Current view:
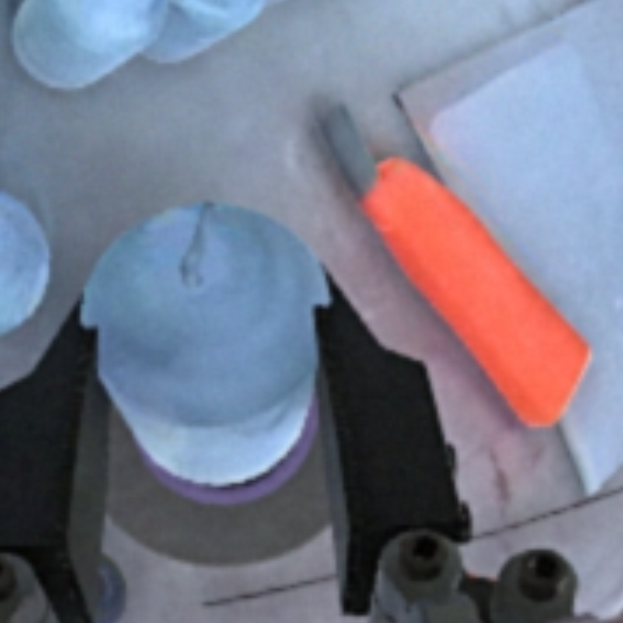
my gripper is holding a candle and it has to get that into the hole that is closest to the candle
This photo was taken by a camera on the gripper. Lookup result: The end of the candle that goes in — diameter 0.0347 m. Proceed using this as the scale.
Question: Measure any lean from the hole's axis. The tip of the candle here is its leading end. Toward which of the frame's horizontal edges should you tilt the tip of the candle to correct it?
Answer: Toward the top edge

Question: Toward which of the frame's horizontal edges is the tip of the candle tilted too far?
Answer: Toward the bottom edge

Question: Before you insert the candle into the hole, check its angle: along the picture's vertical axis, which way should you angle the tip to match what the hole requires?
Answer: Up

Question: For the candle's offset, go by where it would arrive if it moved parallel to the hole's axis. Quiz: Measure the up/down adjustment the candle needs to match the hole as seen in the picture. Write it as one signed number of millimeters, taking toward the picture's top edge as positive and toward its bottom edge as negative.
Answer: +2.6 mm

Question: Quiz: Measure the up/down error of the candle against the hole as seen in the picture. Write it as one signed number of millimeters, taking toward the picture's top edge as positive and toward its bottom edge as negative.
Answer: -2.6 mm
